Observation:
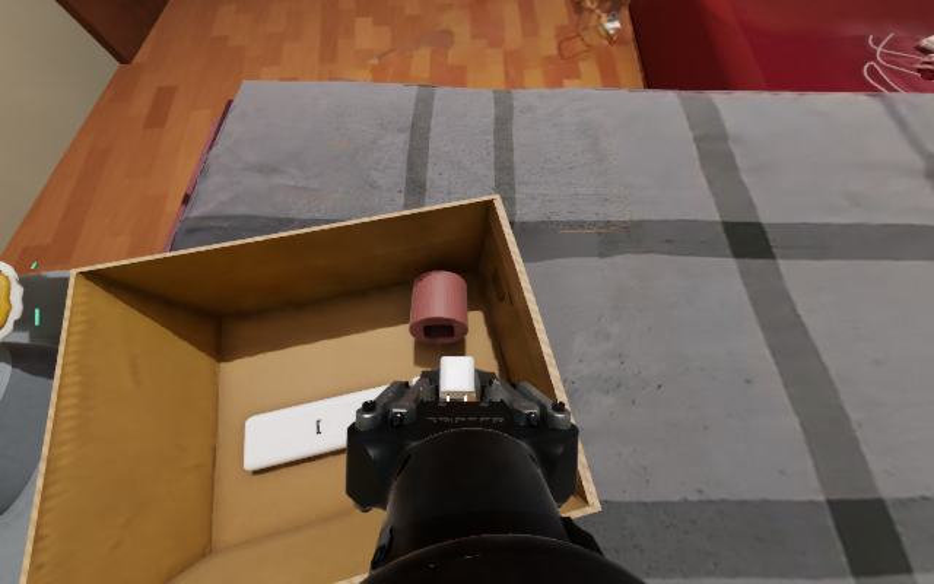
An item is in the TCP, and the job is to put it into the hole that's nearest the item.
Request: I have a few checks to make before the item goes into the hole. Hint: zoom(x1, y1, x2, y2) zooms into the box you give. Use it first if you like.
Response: zoom(390, 290, 540, 440)
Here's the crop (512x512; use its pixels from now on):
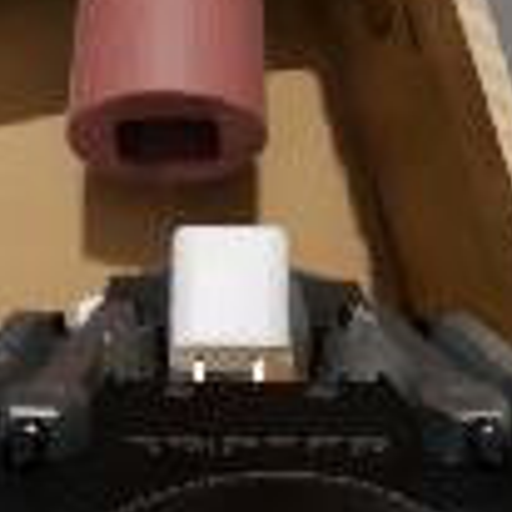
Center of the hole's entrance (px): [168, 141]
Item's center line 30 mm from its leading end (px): [227, 371]
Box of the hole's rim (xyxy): [109, 116, 222, 164]
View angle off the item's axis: 71°
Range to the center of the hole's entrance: 26.0 cm
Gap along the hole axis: 32 mm
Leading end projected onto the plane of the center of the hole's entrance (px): [226, 121]
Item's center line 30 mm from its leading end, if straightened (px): [230, 370]
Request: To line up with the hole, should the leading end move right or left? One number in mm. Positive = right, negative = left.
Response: -16
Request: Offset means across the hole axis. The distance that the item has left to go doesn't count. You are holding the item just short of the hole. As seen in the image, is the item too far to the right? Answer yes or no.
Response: Yes
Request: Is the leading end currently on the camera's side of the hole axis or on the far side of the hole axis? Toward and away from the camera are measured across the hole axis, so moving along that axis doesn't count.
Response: Camera's side
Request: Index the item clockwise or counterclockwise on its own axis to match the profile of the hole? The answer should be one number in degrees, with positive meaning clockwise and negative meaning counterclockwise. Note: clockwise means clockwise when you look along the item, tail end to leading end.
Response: -4
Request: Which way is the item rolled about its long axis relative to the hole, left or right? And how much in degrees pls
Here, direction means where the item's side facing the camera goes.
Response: Right, 4°
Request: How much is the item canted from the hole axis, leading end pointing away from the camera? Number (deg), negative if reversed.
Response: -2
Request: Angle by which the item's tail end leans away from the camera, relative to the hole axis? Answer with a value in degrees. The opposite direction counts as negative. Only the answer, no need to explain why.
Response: 2
